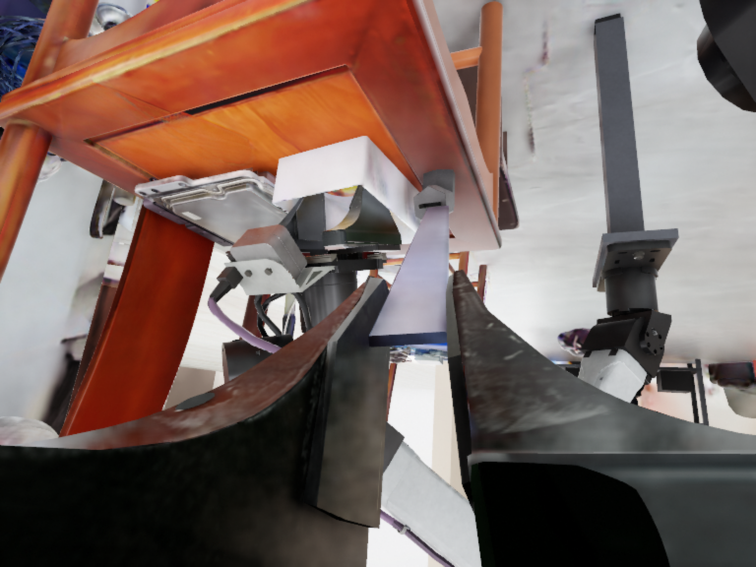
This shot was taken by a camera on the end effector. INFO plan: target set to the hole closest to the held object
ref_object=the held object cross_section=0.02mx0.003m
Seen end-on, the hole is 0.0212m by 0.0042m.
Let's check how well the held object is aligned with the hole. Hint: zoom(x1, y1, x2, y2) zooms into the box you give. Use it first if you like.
zoom(380, 160, 480, 260)
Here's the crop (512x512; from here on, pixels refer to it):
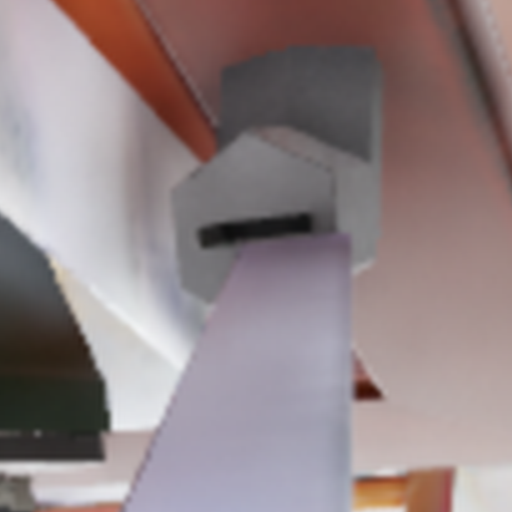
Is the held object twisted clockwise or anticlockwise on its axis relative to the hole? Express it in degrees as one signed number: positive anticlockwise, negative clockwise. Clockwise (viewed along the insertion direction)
-1
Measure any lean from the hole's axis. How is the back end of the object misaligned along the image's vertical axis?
Tilted down
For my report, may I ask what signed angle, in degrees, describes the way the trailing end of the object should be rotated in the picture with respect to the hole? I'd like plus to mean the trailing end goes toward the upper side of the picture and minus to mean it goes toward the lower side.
+2°
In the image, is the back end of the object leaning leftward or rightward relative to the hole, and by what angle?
Rightward, 12°
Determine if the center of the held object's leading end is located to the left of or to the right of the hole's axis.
right
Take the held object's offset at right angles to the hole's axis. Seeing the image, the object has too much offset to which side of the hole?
The right
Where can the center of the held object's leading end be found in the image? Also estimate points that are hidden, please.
[295, 246]
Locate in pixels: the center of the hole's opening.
[254, 231]
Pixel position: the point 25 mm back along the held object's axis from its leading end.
[292, 263]
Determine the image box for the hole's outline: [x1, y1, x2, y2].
[196, 212, 313, 249]
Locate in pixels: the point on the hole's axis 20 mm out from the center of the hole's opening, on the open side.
[224, 239]
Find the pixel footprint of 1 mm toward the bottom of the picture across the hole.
5.7
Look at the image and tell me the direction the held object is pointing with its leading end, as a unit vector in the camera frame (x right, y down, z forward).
[0.16, -0.28, 0.95]
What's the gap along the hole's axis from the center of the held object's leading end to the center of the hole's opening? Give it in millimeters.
Can't tell exactly at this size: probably 0 to 17 mm. A closer look would settle it.
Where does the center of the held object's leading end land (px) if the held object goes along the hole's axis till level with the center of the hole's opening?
[298, 245]
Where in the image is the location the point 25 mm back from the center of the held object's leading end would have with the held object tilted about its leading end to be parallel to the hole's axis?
[260, 258]
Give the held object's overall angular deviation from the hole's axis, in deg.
12 deg
